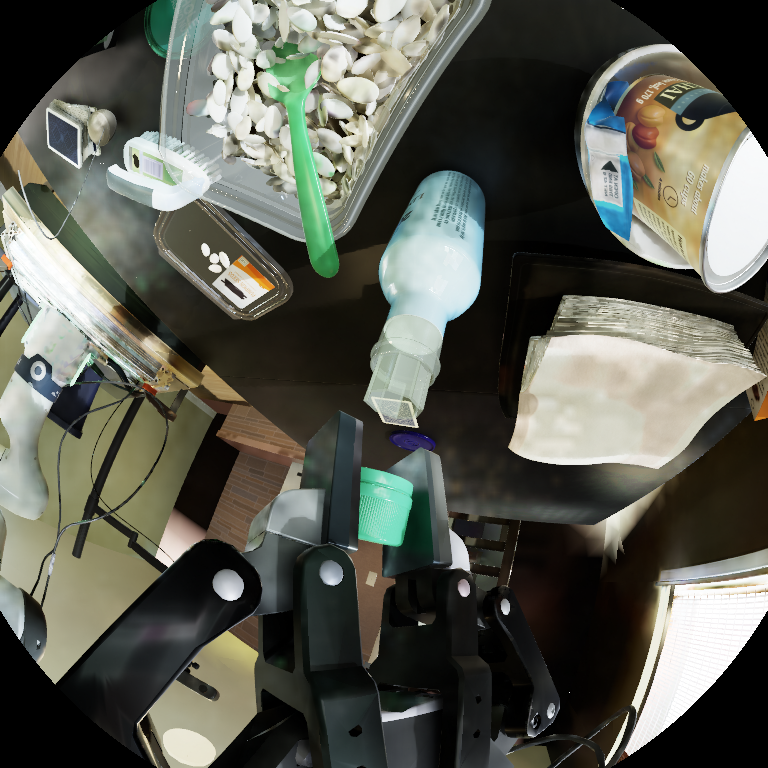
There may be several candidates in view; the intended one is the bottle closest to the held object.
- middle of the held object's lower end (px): (371, 478)
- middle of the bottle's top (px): (392, 405)
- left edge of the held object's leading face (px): (330, 468)
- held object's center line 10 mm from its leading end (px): (364, 510)
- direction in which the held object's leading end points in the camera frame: [0.20, -0.84, 0.50]
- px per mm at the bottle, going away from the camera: 1.3
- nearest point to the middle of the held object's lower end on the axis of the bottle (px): (370, 479)
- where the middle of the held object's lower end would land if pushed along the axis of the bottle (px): (394, 403)
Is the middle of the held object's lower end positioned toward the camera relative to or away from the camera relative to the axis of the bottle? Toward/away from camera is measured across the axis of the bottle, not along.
toward
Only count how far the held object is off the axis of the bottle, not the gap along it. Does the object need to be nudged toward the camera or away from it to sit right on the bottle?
Away from it
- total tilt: 4°
